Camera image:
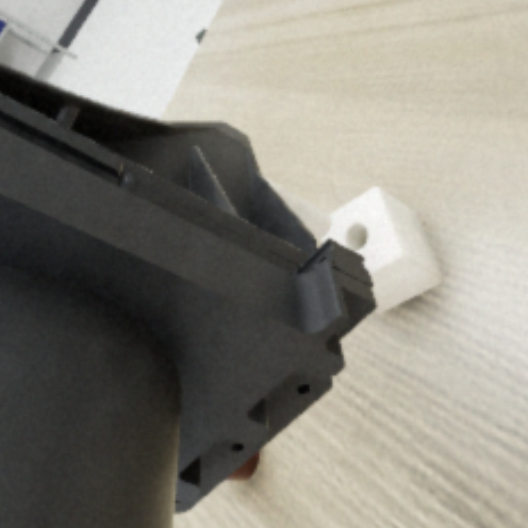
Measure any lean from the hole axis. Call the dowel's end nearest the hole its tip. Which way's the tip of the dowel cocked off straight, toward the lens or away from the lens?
Toward
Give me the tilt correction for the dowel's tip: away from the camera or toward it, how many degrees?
Away from the camera, 14°
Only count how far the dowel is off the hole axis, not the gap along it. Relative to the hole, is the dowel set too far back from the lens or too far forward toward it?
Too far back from the lens, 3.0 mm.
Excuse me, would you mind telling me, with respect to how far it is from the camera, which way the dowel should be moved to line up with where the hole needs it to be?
Nearer the camera
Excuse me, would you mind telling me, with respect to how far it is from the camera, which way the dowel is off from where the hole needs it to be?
Too far from the camera
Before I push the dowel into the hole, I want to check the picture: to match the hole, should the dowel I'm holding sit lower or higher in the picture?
higher
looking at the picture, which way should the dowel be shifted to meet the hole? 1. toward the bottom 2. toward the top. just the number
2
